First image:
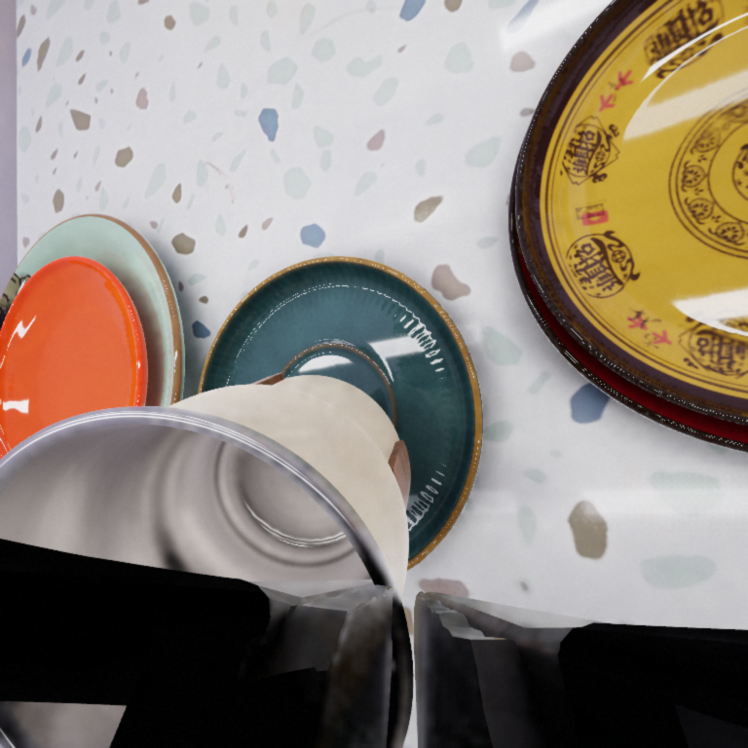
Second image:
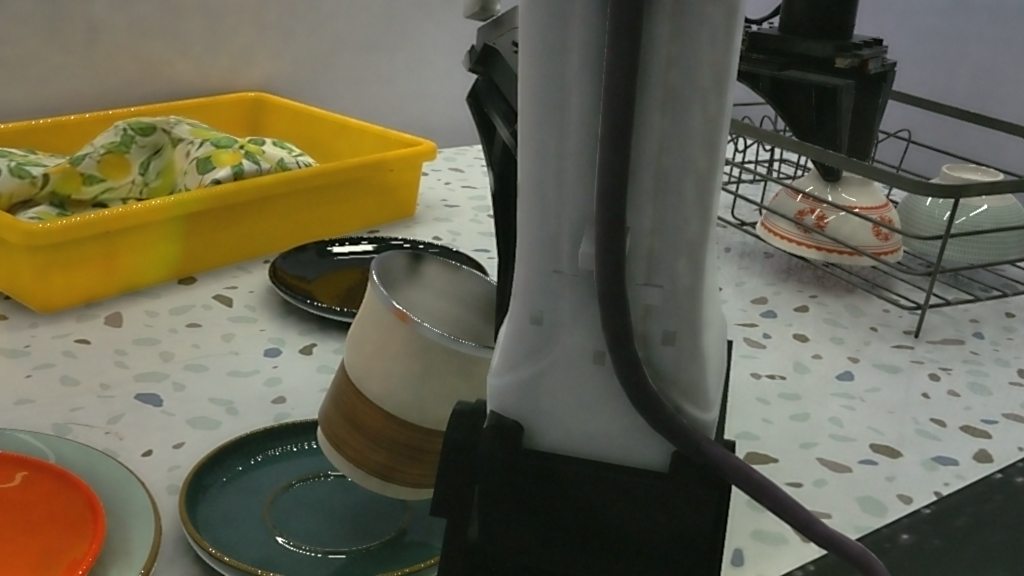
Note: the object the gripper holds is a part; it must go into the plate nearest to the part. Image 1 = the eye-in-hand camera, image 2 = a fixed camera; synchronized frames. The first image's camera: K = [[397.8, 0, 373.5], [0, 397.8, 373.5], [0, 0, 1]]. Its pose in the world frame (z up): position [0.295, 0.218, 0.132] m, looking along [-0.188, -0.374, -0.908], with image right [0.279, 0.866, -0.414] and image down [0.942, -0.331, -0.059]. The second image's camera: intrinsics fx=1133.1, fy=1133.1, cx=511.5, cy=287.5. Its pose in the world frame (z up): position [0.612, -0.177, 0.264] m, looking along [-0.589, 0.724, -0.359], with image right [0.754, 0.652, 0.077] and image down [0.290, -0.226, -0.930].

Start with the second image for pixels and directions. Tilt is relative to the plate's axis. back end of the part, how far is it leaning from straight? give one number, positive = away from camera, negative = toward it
-4°
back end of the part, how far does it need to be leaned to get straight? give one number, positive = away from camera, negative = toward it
+4°
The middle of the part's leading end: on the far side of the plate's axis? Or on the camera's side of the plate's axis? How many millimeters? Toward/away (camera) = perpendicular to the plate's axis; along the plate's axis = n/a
6.7 mm to the camera's side
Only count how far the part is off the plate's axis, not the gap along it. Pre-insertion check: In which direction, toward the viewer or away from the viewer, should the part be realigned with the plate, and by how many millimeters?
Away from the viewer, 6.7 mm
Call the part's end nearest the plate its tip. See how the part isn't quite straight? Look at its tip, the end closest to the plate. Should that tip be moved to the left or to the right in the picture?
Right
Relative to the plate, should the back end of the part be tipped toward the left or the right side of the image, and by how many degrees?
Toward the left side, 19 degrees
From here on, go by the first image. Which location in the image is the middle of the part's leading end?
[315, 462]
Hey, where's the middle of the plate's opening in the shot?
[314, 418]
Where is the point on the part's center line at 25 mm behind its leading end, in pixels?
[291, 492]
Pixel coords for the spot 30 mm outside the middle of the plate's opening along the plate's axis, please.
[268, 421]
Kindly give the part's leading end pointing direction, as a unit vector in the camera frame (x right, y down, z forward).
[0.14, -0.14, 0.98]
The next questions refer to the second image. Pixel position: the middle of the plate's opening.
[338, 489]
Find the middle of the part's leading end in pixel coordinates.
[384, 454]
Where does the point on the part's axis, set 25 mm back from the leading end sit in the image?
[405, 409]
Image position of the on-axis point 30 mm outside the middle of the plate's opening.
[340, 431]
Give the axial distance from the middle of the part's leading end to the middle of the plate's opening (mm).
22.4
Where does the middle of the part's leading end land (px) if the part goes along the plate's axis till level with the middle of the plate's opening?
[382, 497]
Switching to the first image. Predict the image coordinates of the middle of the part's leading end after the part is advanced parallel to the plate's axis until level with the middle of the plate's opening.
[345, 454]
